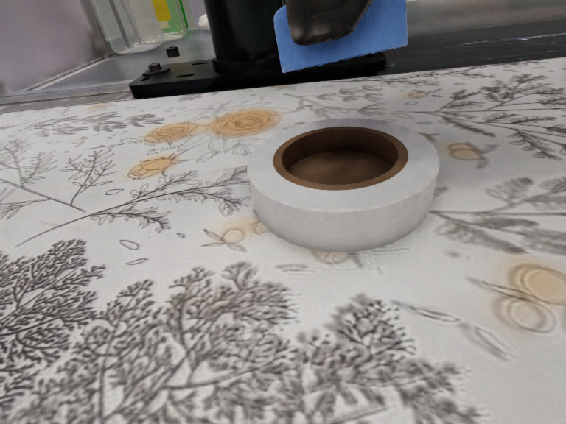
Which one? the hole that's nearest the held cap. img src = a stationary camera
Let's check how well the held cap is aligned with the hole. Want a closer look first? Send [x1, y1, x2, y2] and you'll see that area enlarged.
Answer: [210, 0, 470, 260]
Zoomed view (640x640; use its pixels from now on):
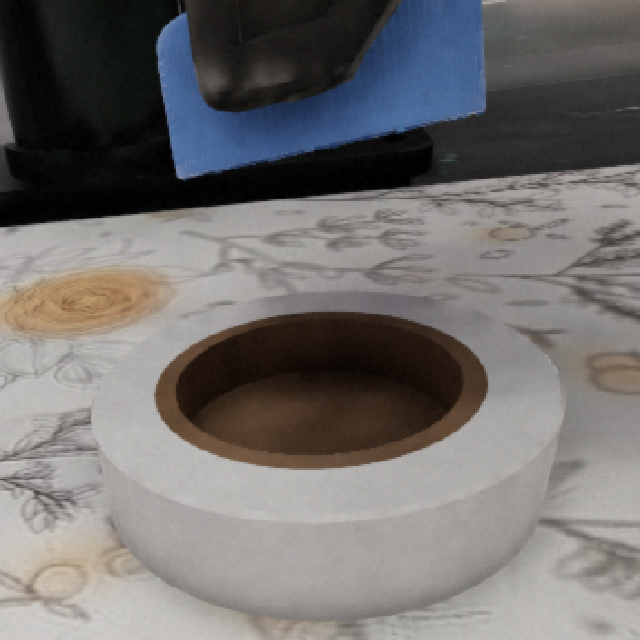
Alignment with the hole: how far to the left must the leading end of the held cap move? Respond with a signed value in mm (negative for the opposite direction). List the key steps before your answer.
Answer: Bottom at (324, 149), hole at (314, 377)
Gap along the axis ≈ 26.0 mm
Pushed straight in, it lands at (324, 367)
Its miss has a component of 9.8 px to the right
Scale that way ≈ 7.89 px/mm
Offset = 9.8 / 7.89 = 1.2 mm
Final answer: 1.2
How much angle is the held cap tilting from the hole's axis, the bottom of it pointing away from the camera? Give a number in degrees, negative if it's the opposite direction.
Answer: -13
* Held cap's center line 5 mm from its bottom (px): (318, 97)
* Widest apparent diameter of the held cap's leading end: 314 px
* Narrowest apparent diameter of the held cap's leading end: 5 px
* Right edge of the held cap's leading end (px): (483, 114)
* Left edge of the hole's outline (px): (176, 382)
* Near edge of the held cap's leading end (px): (320, 148)
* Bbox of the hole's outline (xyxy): [175, 319, 463, 454]
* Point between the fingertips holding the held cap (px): (370, 110)
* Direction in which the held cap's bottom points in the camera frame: [0.20, 0.89, 0.40]
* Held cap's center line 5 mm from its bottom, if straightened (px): (324, 97)
